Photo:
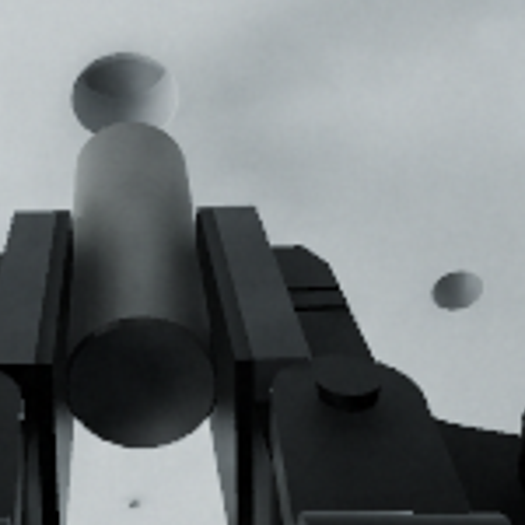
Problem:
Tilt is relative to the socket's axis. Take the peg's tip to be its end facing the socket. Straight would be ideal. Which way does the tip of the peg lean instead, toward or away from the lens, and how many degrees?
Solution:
Away from the lens, 10°

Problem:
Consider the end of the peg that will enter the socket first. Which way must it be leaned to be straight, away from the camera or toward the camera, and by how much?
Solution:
Toward the camera, 10°
